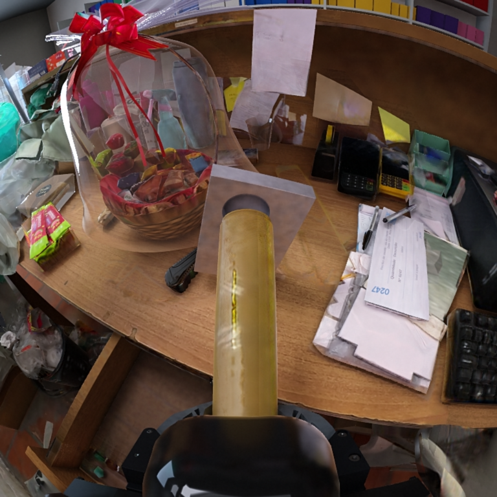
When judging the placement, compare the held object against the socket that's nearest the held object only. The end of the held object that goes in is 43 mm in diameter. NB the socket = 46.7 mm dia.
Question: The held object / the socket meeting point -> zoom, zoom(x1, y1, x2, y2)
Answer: zoom(70, 80, 370, 380)
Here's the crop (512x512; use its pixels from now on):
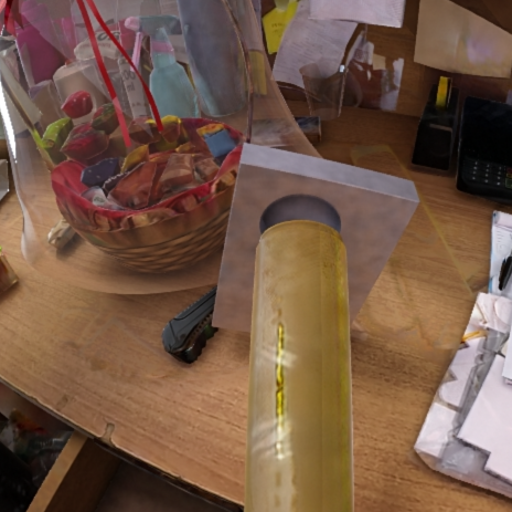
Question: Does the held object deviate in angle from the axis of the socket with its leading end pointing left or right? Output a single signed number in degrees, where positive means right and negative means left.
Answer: 1
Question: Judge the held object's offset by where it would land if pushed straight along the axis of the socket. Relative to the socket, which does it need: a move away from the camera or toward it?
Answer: away
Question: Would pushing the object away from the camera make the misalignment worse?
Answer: No
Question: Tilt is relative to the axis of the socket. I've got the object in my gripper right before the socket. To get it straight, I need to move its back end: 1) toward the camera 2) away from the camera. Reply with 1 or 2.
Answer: 1
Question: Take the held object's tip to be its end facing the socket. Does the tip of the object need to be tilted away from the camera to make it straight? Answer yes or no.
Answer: yes
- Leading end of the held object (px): (301, 244)
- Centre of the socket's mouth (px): (300, 226)
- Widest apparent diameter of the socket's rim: 81 px
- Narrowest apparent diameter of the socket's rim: 62 px
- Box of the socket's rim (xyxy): [259, 194, 341, 256]
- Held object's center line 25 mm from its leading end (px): (300, 290)
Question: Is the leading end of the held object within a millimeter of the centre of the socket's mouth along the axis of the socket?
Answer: No
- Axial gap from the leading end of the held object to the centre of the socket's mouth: 35.1 mm
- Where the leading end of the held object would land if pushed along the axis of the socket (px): (301, 200)
